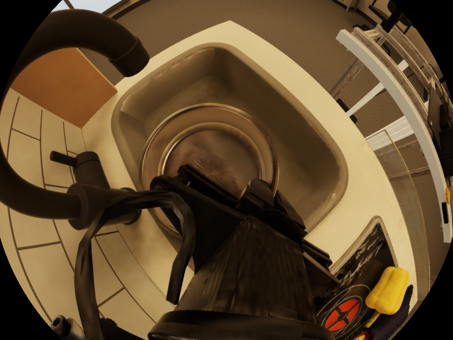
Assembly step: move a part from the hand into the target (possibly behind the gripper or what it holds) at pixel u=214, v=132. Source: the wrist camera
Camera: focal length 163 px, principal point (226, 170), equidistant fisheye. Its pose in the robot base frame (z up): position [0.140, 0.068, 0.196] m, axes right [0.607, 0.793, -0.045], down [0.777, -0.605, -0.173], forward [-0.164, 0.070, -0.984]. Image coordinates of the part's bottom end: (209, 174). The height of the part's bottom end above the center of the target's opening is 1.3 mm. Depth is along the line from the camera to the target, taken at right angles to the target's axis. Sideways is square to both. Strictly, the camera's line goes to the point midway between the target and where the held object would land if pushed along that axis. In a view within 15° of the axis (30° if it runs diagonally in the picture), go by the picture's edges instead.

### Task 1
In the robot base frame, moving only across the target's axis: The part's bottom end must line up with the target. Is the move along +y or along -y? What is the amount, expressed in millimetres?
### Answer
25.5 mm +y
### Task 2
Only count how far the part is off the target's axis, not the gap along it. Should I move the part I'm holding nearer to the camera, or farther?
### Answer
I should move it farther.
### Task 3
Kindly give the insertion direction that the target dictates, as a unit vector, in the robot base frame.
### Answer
[0.00, 0.00, -1.00]
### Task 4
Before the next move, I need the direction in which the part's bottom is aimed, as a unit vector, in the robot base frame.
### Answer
[-0.01, -0.01, -1.00]
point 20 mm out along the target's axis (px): (212, 122)
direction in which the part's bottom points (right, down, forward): [0.03, 0.17, 0.98]
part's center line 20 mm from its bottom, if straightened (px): (205, 170)
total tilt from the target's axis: 1°
